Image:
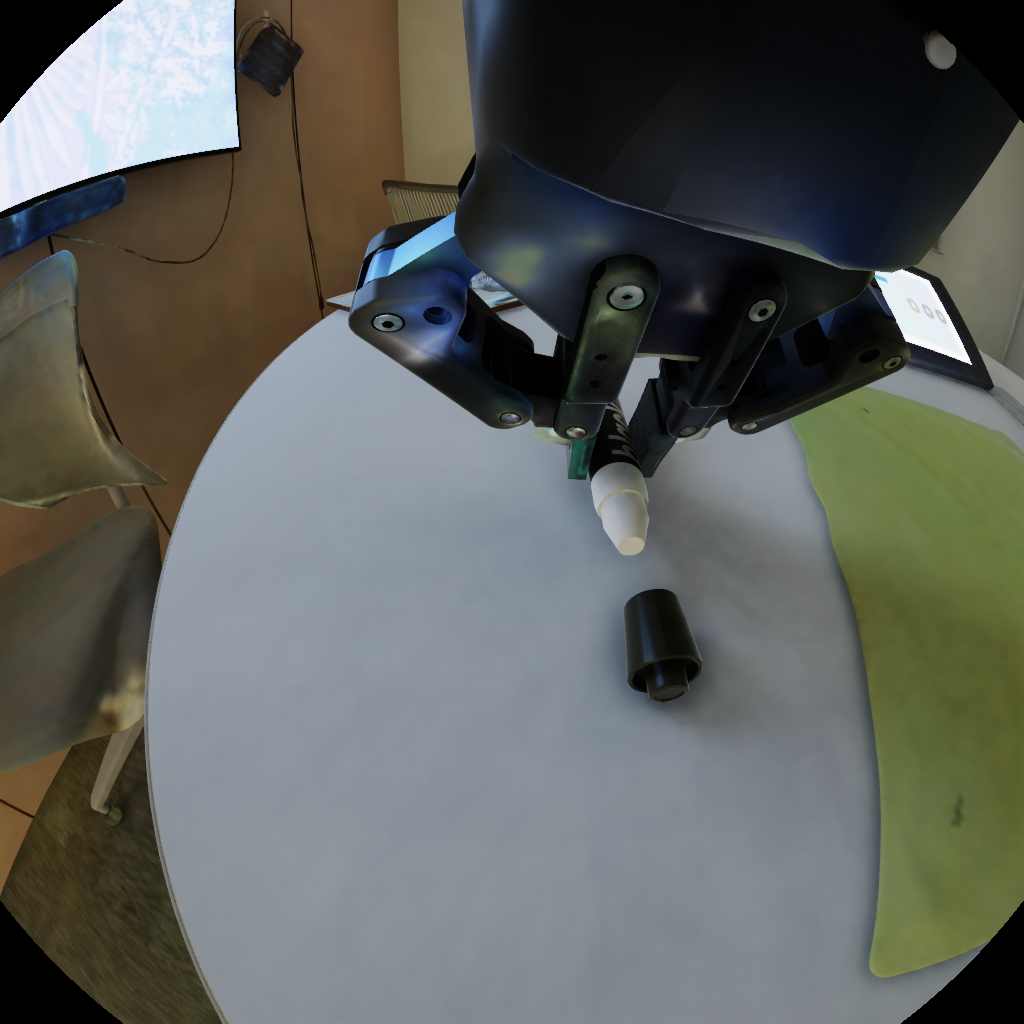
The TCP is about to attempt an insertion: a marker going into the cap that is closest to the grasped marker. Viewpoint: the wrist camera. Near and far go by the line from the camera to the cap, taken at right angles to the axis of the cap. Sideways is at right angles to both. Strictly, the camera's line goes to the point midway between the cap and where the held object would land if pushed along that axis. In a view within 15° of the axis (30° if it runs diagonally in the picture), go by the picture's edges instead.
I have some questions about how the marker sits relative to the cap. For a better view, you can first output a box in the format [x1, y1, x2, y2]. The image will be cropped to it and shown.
[560, 440, 780, 660]
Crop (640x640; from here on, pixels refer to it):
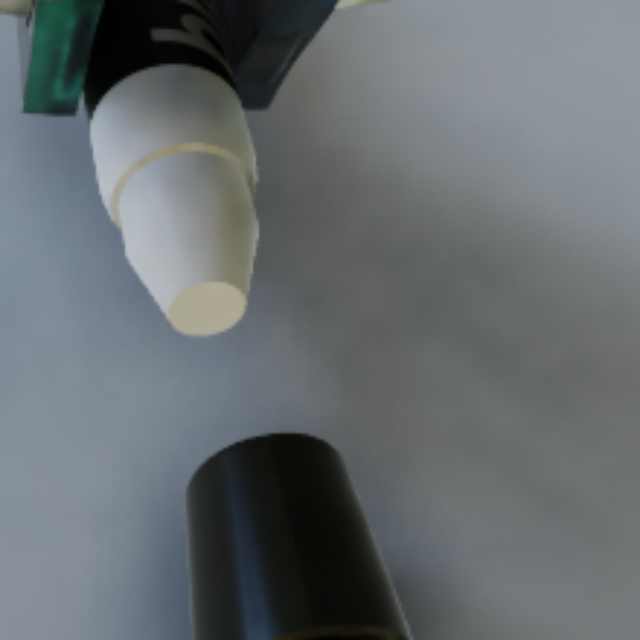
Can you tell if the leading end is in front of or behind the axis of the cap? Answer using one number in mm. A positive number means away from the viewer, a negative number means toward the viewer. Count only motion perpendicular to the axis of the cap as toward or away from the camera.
-9.2
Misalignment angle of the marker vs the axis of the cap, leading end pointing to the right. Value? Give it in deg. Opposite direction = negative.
-1.3
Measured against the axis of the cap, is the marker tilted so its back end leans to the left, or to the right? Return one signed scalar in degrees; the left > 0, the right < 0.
-1.3
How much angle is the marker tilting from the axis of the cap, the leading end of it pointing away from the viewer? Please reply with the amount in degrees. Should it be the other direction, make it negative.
2.0
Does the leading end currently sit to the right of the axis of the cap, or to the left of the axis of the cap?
Left
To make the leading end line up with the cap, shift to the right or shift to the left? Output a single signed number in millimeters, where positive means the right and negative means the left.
1.7
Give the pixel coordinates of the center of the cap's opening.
[265, 483]
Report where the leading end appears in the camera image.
[207, 309]
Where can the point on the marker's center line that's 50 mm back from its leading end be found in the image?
[141, 19]
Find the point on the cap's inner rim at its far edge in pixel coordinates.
[273, 523]
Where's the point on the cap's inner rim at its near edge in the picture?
[255, 439]
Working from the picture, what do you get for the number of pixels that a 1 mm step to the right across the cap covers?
10.2
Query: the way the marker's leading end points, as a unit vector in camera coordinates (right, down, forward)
[-0.03, 0.69, -0.73]
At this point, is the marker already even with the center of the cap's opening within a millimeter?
No
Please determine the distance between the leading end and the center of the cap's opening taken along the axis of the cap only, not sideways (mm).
15.9 mm
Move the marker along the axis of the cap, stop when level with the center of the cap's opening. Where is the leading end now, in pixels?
[235, 433]
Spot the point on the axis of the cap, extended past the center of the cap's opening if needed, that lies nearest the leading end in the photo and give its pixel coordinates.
[236, 362]
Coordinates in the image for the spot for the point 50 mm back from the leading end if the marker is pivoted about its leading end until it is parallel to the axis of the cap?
[135, 32]
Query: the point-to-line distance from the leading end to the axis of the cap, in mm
9.3 mm
